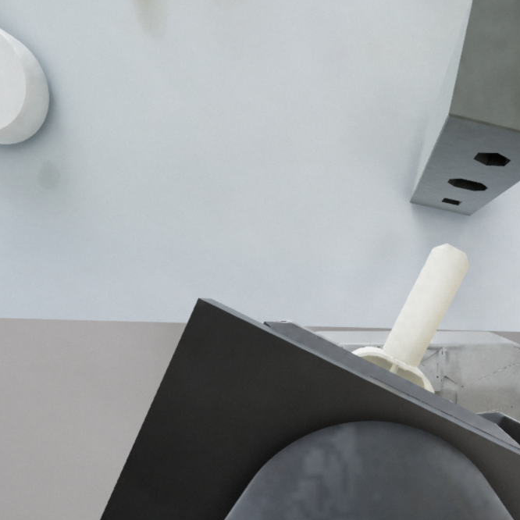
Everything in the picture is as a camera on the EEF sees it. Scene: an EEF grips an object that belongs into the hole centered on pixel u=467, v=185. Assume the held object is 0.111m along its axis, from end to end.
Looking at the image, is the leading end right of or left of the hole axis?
Right

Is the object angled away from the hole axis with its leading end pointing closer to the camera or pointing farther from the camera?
Farther

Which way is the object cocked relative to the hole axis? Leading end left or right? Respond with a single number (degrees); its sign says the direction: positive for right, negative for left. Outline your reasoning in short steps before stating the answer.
Leading end at (455, 249)
50 mm back along its center line: (402, 353)
If it were straight, that would be at (429, 361)
The difference has a component of 27.9 px left
At about 2.24 px/mm, that's 27.9 / 2.24 = 12.5 mm
Its tail end leans asin(12.5 / 50) = 14° that way, so its leading end points right
Answer: 14

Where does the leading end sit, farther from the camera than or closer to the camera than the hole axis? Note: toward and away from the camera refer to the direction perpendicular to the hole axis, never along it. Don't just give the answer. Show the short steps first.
Leading end at (455, 249), hole at (467, 185)
Gap along the axis ≈ 30.7 mm
Pushed straight in, it lands at (472, 173)
Its miss has a component of 12.1 px closer to the camera
Scale that way ≈ 0.72 px/mm
Offset = 12.1 / 0.72 = 16.8 mm
Answer: Closer

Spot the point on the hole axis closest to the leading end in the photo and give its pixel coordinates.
(451, 253)

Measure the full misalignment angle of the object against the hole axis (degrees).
16

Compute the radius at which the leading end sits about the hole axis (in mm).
16.8
